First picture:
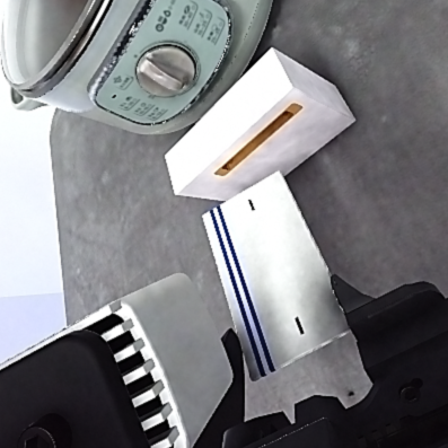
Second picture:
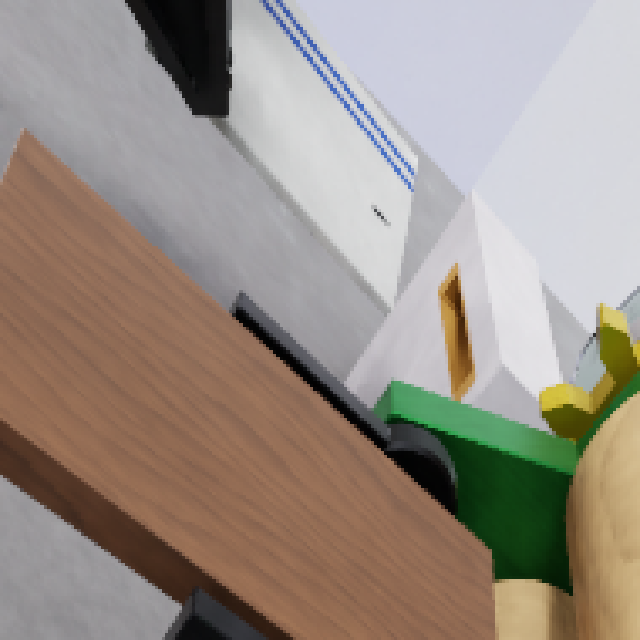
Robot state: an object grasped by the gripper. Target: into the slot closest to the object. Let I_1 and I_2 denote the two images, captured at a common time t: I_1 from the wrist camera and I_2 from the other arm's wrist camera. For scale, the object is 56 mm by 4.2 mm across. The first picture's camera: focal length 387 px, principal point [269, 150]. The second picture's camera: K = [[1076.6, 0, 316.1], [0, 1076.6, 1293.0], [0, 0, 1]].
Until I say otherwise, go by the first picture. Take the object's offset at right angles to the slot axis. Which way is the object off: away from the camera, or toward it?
away

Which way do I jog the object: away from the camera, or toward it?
toward

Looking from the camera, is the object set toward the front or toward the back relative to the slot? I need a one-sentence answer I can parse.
It is set toward the back.

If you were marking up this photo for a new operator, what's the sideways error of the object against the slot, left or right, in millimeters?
Left, 20 mm

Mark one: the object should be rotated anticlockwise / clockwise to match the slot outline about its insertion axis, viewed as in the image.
anticlockwise

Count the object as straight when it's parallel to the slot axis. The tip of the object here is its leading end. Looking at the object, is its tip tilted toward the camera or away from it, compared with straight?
away

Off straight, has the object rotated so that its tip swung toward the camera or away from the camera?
Away from the camera

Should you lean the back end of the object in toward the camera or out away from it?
away
